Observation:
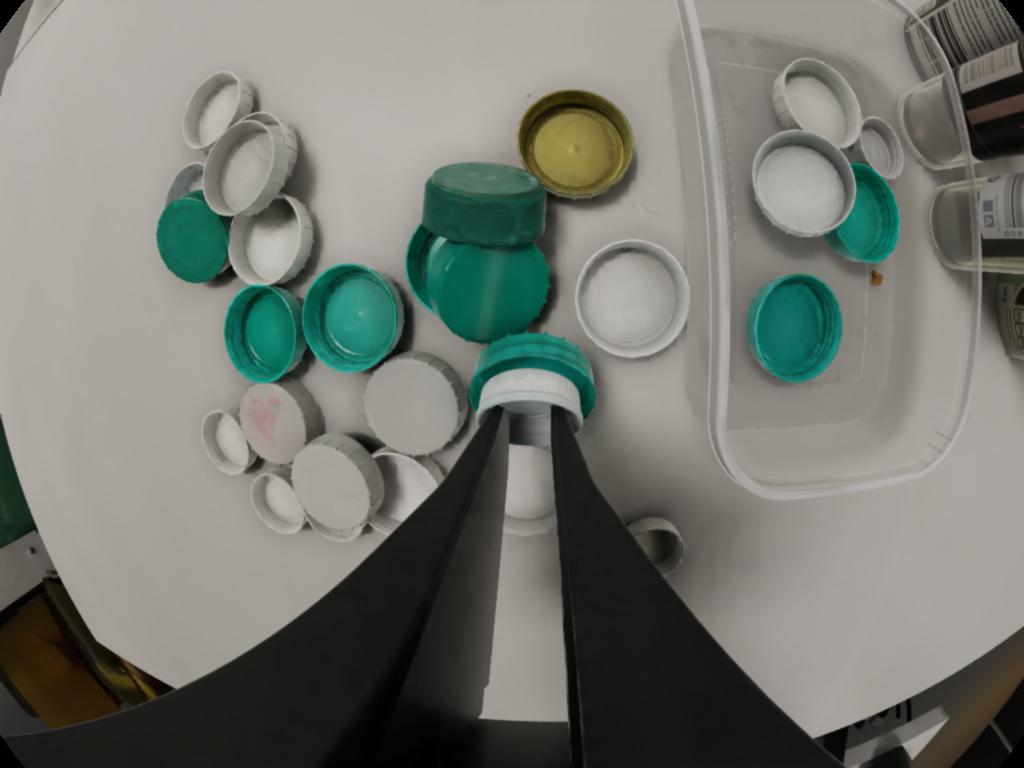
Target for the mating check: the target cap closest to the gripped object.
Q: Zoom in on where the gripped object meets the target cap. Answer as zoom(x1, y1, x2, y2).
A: zoom(390, 210, 660, 480)
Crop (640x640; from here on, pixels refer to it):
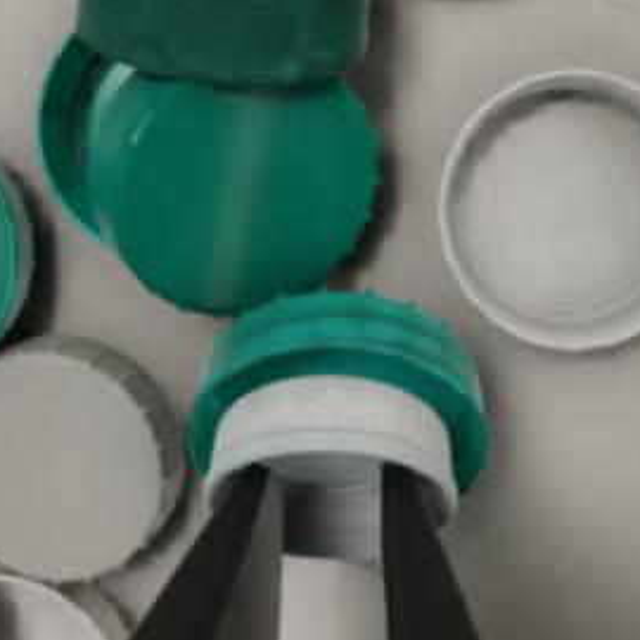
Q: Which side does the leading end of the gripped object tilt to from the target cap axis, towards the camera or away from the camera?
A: Towards
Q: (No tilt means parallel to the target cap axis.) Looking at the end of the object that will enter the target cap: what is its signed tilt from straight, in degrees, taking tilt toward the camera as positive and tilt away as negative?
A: 9°
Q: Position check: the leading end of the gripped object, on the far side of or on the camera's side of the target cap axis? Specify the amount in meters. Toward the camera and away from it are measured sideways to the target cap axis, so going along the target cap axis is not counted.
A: Camera's side, 0.018 m
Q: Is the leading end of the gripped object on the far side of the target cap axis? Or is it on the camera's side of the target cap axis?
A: Camera's side
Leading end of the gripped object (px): [332, 431]
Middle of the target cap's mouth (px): [336, 451]
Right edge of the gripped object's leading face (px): [447, 435]
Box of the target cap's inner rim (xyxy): [193, 351, 480, 532]
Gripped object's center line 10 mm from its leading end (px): [329, 510]
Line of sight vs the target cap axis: 52 degrees
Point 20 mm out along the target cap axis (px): [329, 580]
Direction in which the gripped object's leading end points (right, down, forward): [0.05, -0.86, 0.51]
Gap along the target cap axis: 0.011 m
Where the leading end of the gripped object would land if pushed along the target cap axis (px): [336, 362]
